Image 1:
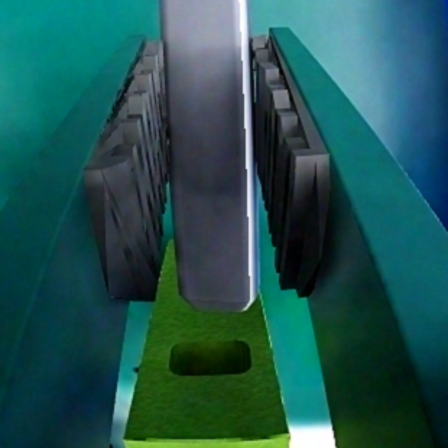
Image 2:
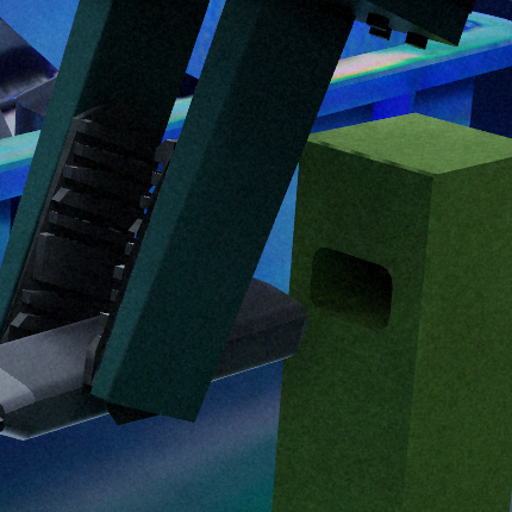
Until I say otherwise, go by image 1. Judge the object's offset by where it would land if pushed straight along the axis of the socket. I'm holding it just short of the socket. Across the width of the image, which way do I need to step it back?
To the left.
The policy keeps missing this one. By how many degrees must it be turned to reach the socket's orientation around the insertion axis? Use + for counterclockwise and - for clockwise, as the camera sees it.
11°
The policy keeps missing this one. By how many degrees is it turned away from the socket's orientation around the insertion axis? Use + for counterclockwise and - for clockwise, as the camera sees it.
-11°
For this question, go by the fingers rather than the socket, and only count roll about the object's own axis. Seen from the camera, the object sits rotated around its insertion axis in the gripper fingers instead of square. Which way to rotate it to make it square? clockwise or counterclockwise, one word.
counterclockwise
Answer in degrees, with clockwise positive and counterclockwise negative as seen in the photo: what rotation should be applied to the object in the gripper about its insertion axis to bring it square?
-10°
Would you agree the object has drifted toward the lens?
No
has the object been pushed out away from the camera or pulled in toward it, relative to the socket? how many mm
pushed out away from the camera, 2 mm
